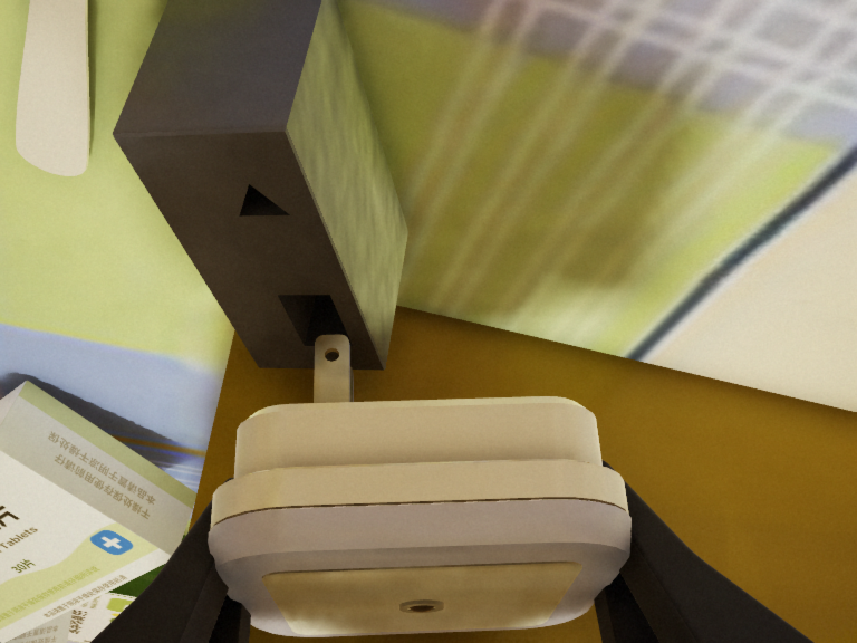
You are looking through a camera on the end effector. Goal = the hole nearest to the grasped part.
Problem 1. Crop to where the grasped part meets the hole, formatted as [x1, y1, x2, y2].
[110, 250, 490, 630]
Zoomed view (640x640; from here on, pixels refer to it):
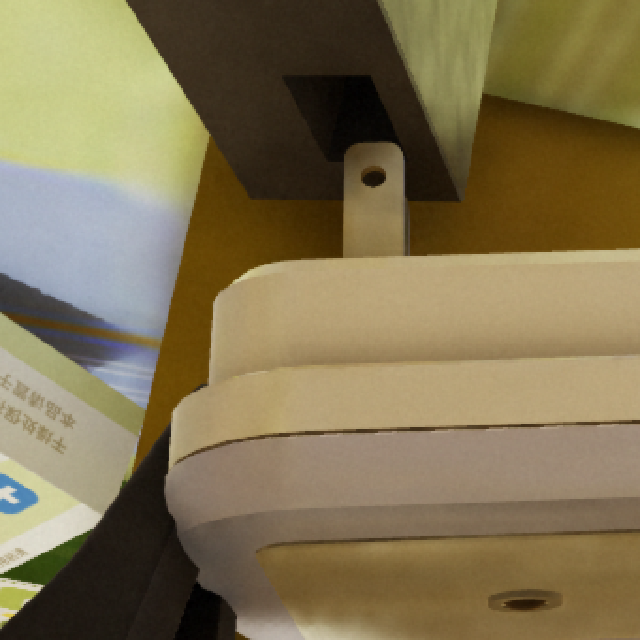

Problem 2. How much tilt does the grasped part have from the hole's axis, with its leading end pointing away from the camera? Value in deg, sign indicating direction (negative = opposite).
-2

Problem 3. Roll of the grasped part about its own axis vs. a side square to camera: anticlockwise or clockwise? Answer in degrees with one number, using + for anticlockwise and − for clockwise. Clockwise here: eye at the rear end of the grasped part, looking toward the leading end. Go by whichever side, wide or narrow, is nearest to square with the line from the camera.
4

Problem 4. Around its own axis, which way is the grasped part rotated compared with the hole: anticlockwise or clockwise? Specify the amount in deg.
clockwise, 11°

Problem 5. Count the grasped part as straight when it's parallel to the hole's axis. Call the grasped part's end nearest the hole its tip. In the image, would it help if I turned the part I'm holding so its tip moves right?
Yes

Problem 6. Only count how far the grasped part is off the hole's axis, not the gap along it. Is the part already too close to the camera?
No

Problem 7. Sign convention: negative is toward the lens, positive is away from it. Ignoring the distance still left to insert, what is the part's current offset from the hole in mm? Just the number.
2.6

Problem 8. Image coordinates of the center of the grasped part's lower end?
(378, 171)

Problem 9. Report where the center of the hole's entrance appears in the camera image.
(347, 120)

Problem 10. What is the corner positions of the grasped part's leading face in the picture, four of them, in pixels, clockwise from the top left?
(345, 143), (402, 141), (409, 197), (356, 198)

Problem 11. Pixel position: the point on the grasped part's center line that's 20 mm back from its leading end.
(376, 335)

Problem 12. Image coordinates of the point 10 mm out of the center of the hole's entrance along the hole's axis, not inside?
(330, 195)

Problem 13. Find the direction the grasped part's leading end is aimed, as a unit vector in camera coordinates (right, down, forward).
[-0.04, -0.88, 0.48]

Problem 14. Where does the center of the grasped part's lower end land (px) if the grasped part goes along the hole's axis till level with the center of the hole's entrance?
(384, 140)
